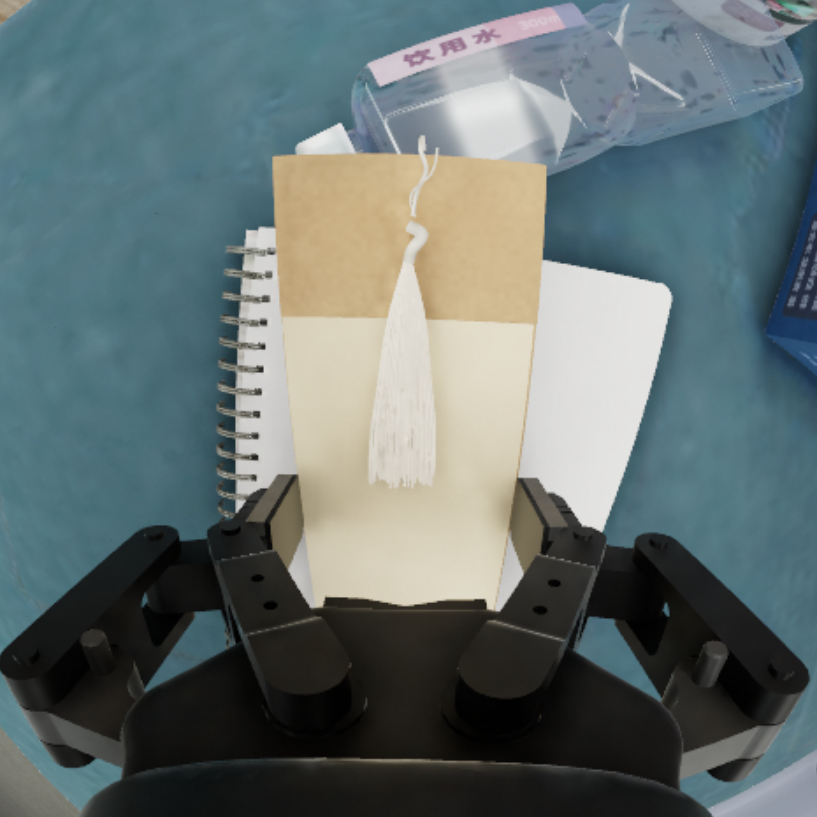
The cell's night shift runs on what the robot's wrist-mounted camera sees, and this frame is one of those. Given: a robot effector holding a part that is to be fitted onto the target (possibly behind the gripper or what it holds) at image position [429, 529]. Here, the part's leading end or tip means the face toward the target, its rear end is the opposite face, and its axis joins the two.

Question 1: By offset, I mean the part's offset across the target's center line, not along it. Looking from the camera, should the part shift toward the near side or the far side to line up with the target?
Far side
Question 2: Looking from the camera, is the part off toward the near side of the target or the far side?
Near side
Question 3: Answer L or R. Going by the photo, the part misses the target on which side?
L
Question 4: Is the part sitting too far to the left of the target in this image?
Yes
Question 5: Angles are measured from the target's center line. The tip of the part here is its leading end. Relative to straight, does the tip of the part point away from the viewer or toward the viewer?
toward
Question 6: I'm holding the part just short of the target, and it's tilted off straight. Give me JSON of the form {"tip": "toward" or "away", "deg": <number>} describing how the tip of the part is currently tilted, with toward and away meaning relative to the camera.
{"tip": "toward", "deg": 11}
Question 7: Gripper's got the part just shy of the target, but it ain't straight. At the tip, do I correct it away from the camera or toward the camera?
Away
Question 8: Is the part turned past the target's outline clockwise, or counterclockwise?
counterclockwise
